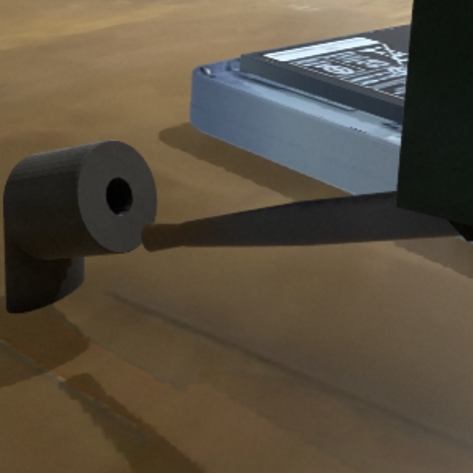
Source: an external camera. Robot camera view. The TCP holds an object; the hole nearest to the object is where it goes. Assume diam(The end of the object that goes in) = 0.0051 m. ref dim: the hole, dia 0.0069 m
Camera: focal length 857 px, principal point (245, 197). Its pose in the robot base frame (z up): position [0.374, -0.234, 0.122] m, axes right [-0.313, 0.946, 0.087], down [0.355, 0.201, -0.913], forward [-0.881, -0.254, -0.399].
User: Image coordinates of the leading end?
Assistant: (151, 237)
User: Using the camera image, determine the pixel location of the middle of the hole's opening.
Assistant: (119, 196)
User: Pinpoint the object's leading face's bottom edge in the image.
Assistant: (152, 252)
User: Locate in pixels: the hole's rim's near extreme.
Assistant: (105, 197)
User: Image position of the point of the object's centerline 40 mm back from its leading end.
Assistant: (350, 220)
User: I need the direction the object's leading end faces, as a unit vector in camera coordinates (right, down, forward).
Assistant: [-0.81, 0.09, 0.57]
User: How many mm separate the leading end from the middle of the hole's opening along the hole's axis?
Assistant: 6 mm
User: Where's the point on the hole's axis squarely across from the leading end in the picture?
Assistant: (145, 192)
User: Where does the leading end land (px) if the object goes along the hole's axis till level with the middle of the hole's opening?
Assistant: (125, 240)
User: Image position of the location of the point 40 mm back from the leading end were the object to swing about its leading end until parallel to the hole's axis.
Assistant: (348, 219)
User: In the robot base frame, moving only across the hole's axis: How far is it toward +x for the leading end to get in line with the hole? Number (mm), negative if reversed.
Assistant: -2
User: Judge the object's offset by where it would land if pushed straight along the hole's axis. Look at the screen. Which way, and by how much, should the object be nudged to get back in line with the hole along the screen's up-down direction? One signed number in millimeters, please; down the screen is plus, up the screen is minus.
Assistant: -8 mm
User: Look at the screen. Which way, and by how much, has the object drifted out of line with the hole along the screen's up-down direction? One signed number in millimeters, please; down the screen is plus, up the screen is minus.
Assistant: +8 mm
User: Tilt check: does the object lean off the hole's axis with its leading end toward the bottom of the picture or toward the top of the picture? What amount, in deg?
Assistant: up, 0.3°
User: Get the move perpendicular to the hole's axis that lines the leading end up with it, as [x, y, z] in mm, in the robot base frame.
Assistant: [-2.4, -2.5, 7.2]
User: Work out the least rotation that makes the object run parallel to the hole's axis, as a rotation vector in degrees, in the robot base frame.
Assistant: [0, 0, -1]
